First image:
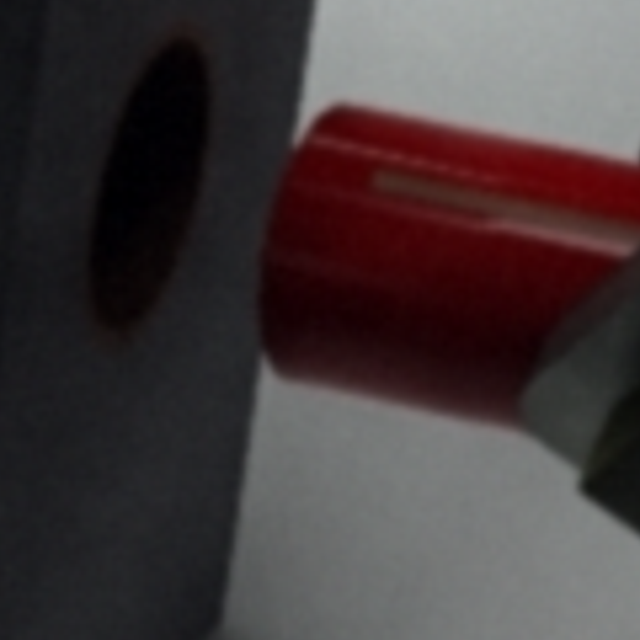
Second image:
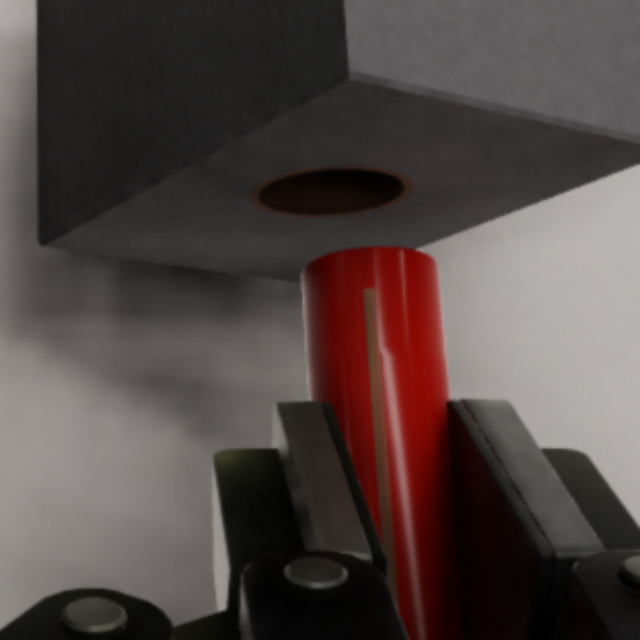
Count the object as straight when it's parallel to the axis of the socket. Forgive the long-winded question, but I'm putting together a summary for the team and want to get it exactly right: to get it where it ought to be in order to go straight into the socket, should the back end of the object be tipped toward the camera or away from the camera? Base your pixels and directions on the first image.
Away

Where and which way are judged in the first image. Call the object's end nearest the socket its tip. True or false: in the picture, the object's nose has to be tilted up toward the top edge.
True

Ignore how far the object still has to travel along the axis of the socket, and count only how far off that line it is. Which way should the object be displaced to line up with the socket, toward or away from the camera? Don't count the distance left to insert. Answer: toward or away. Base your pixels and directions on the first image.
toward

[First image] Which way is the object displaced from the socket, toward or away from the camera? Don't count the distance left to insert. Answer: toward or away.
away

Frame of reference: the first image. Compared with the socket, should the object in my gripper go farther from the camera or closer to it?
It should go closer to the camera.

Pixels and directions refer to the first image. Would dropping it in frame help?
No
